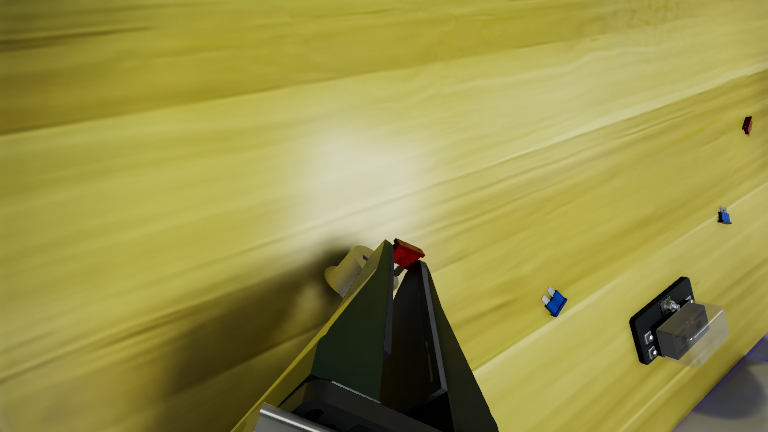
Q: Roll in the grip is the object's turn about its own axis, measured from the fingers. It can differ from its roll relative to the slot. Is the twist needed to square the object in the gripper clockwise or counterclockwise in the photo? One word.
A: clockwise
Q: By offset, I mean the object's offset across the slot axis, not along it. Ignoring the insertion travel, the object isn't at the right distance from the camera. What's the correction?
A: Move it farther from the camera.
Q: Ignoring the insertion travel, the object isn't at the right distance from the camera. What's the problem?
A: It's too close to the camera.
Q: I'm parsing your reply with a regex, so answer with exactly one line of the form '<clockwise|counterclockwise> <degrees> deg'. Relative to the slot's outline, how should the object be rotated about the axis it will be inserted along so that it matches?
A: clockwise 21 deg
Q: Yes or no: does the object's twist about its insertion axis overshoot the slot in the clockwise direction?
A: No
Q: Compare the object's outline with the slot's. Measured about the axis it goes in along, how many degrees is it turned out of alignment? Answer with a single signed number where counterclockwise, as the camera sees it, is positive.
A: +21 degrees
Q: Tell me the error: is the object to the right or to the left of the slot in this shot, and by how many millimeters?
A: To the right, 7 millimeters
